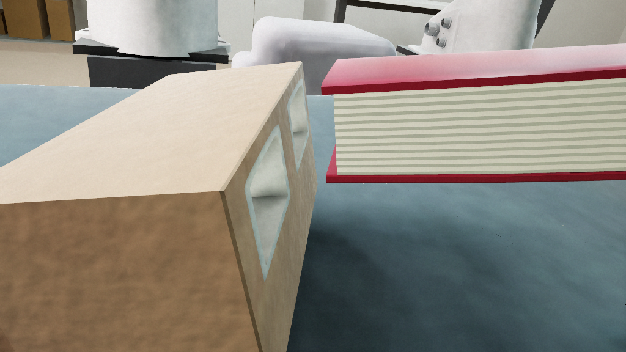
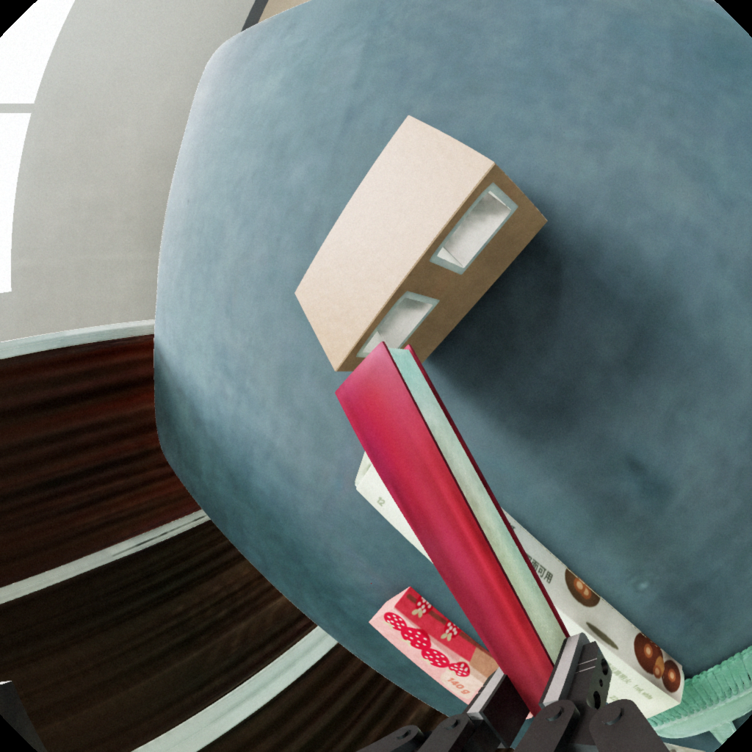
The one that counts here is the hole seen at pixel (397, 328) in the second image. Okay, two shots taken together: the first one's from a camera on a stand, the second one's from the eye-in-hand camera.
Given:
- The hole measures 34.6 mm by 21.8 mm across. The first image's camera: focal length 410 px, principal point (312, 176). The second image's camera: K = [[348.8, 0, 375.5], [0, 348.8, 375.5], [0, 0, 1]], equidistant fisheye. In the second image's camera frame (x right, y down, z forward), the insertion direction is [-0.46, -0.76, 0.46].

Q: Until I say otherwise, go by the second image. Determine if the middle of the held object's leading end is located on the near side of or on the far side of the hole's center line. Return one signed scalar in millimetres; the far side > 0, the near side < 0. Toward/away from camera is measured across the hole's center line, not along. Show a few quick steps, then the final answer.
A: The second image: leading end at (371, 368), hole at (397, 328)
The first image: leading end at (332, 112), hole at (272, 191)
Let g be the gap along the axis, d the offset away from the second image's camera, and s the offset to the right in the second image
s ≈ -18.9 mm
In the second image it looks 7.4 mm out along the axis: 0.85 g + 0.53 d + 0.04 s = 7.4
In the first image it looks -16.2 mm across the axis (down is positive): 1.0 d + 0.09 s = -16.2
Solving: g = 18.6 mm, d = -14.5 mm
Final answer: -14.5
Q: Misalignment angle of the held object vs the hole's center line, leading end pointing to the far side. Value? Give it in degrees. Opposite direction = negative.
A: -3
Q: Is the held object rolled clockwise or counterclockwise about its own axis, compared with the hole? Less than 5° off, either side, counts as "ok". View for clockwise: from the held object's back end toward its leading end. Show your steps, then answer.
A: Across its leading end, its midline runs from (349, 391) to (396, 342)
Matched to the hole, that would run from (351, 391) to (395, 341)
So it's rolled about 3° clockwise
Final answer: ok
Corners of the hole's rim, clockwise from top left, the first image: (277, 129), (288, 195), (266, 266), (249, 185)
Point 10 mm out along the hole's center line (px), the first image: (309, 189)
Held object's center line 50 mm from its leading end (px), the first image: (584, 105)
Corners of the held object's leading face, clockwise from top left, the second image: (380, 340), (410, 343), (364, 391), (333, 392)
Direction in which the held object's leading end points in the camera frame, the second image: [-0.47, -0.79, 0.40]
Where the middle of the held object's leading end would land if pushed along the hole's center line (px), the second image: (352, 336)
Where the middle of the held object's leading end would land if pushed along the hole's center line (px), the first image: (249, 119)
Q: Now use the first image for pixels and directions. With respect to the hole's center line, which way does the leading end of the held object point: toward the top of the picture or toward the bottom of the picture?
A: Up
